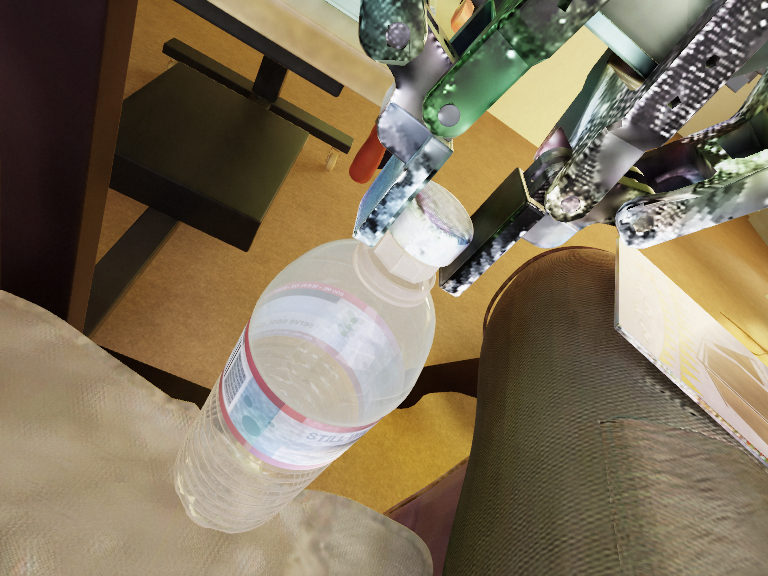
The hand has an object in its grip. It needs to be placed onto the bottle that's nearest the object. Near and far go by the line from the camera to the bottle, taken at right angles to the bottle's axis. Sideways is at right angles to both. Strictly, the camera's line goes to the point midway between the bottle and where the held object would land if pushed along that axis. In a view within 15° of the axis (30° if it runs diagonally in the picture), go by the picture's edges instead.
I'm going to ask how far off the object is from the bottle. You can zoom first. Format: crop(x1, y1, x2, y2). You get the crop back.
crop(370, 170, 490, 290)
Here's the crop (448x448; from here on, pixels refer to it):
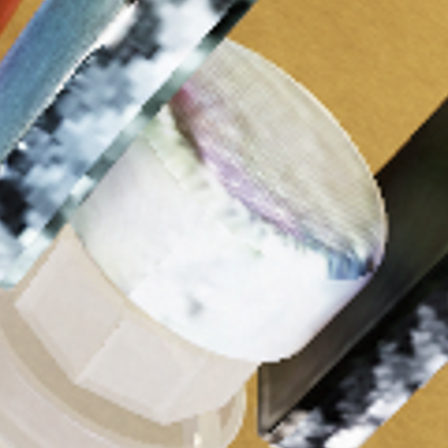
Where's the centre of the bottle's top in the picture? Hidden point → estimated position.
[171, 263]
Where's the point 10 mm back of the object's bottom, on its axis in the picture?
[261, 149]
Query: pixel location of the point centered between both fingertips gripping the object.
[138, 288]
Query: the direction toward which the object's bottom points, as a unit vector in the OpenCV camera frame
[-0.55, 0.57, 0.61]
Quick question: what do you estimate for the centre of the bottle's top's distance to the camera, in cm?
14.7 cm
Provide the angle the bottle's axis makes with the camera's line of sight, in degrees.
59°
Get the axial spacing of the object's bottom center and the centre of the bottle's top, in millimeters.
1.7 mm
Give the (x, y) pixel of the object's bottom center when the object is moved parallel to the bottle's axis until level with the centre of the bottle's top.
[174, 245]
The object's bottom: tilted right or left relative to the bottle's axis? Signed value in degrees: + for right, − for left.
-4
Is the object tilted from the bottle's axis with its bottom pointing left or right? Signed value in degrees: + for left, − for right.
4
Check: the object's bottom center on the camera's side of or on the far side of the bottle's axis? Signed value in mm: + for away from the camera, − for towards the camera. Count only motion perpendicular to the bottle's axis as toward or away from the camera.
2.5
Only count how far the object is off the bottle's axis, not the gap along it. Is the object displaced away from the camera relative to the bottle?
Yes
